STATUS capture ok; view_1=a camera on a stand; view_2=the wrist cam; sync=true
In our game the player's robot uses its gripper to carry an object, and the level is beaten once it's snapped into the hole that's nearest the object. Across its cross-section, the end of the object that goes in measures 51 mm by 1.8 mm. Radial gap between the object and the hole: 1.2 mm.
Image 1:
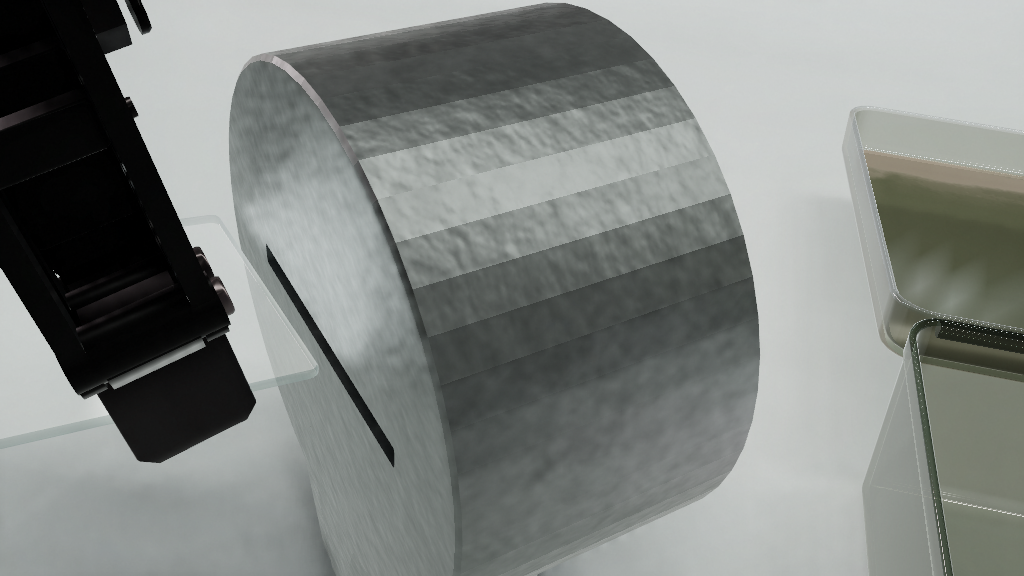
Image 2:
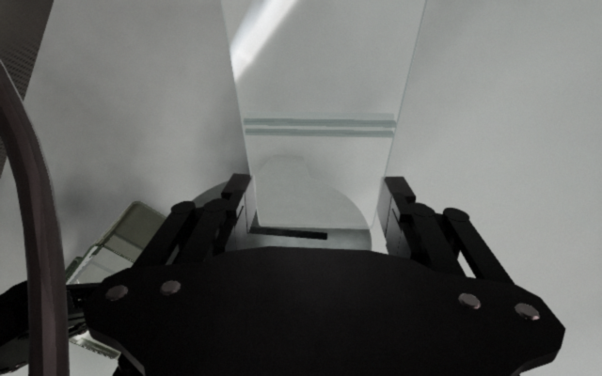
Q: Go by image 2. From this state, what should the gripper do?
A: Tilt the object's tail end 7 degrees away from the viewer, pivoting on its leading end. Twist it 4 degrees clockwise, as seen from its tail end. Shift the object 21.2 mm to the left. Then push it straight in.
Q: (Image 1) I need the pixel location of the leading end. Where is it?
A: [265, 287]
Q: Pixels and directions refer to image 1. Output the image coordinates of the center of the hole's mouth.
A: [323, 345]
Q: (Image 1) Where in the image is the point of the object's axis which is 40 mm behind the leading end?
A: [15, 331]
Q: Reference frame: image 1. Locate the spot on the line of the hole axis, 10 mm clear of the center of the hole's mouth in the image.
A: [263, 363]
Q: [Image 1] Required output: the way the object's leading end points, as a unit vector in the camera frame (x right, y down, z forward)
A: [0.84, -0.17, 0.51]
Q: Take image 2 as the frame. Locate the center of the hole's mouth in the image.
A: [268, 231]
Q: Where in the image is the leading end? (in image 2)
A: [315, 226]
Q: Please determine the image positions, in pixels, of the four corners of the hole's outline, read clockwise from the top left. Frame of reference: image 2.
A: [212, 223], [327, 232], [327, 240], [209, 230]
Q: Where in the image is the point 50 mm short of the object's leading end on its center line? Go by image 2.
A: [318, 137]
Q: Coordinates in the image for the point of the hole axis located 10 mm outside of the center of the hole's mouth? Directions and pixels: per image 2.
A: [267, 215]
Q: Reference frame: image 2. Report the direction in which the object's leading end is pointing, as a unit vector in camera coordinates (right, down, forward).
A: [0.01, 0.70, 0.72]
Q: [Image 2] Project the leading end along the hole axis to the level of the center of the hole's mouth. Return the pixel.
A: [315, 230]
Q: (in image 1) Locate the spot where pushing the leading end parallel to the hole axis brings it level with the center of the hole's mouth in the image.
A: [279, 283]
